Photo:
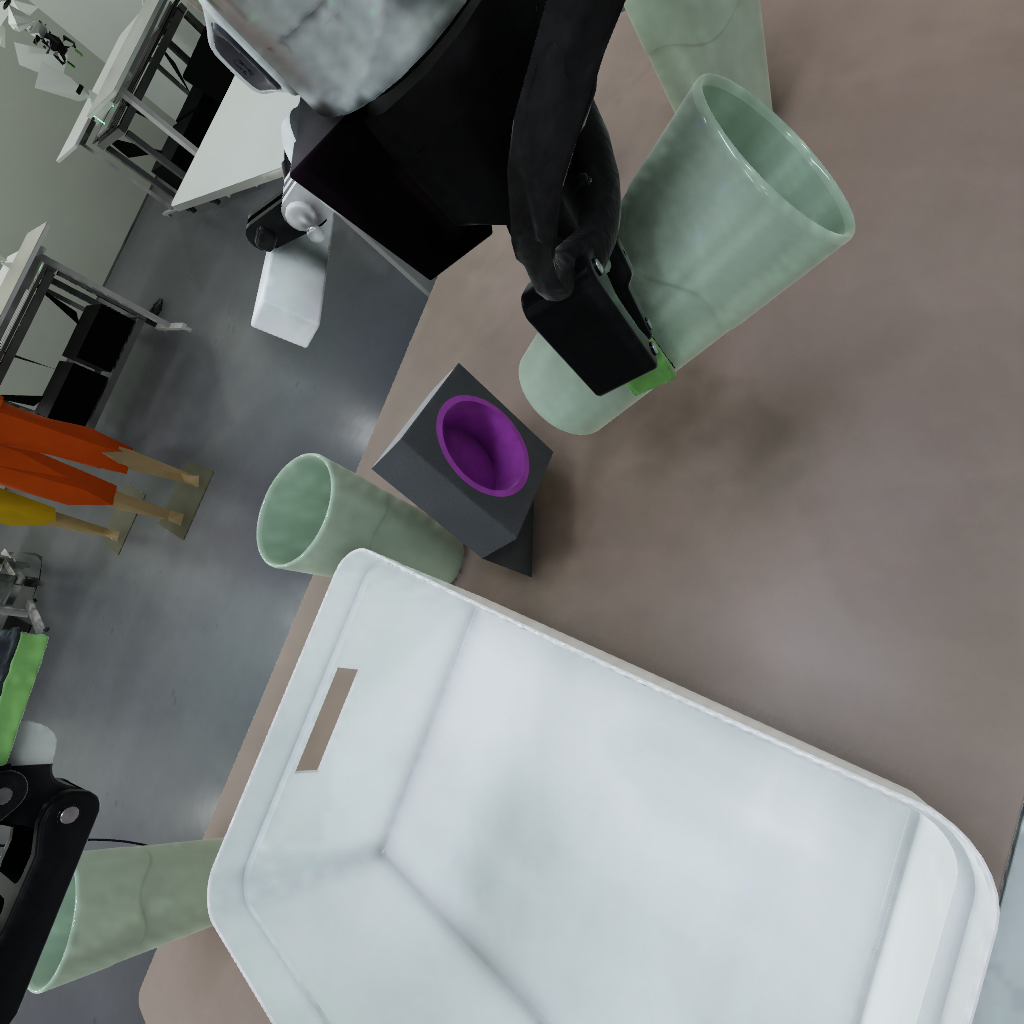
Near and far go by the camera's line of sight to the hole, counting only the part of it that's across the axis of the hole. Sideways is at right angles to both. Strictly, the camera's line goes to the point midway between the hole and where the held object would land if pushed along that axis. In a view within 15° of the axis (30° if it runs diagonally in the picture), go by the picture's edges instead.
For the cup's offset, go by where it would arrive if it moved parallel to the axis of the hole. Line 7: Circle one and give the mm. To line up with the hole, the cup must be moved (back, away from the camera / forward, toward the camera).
Forward, toward the camera, 4.6 mm
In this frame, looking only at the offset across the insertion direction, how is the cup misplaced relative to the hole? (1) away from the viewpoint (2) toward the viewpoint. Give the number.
1
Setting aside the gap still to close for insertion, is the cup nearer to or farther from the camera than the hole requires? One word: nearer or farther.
farther
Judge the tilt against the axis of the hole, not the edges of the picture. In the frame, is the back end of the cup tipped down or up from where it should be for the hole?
up
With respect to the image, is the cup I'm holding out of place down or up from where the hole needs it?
down
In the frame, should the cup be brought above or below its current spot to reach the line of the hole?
Above
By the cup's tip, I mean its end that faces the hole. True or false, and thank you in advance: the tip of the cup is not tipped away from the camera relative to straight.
False
